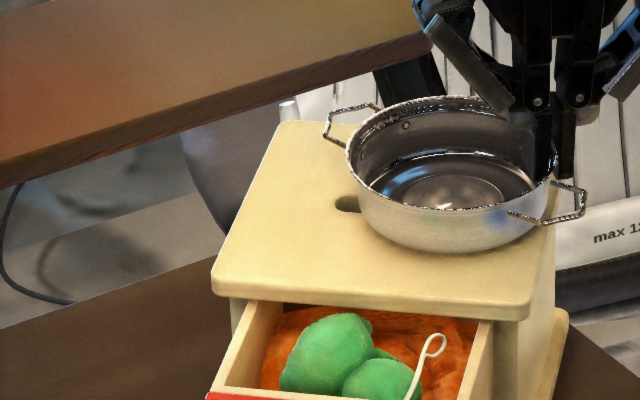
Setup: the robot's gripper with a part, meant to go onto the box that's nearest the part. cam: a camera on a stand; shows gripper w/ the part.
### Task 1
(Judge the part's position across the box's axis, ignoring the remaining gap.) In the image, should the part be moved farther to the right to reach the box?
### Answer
No
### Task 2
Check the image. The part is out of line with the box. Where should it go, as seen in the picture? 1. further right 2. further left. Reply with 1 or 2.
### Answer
2
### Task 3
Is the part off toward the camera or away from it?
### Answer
toward
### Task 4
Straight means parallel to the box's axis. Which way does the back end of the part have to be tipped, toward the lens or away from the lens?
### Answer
Away from the lens
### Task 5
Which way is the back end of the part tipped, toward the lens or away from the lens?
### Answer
Toward the lens
